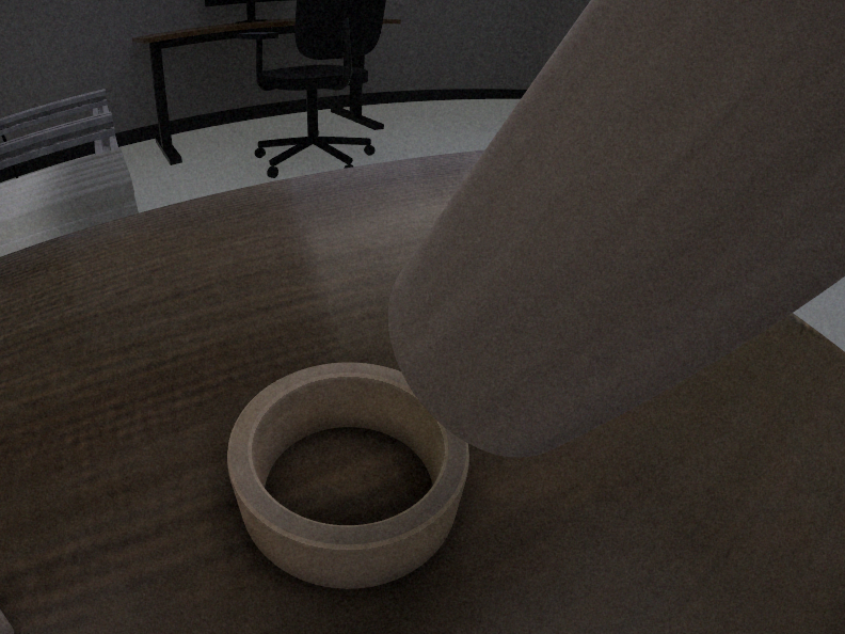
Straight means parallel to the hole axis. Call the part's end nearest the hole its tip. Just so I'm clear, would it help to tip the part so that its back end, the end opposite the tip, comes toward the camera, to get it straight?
No
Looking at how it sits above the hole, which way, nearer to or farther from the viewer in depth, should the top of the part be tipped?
Away from the viewer
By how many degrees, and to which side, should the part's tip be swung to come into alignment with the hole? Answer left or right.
22 degrees, right
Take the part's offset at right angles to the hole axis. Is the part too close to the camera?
Yes.
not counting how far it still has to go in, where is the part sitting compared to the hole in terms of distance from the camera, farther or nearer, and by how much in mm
nearer, 5 mm
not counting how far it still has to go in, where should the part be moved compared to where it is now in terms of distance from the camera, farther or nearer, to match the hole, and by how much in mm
farther, 5 mm
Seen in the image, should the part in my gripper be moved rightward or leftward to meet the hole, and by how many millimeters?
Leftward, 19 mm
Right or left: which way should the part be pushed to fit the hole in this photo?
It should be pushed to the left.
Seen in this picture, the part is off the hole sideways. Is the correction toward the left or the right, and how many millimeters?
Toward the left, 19 mm
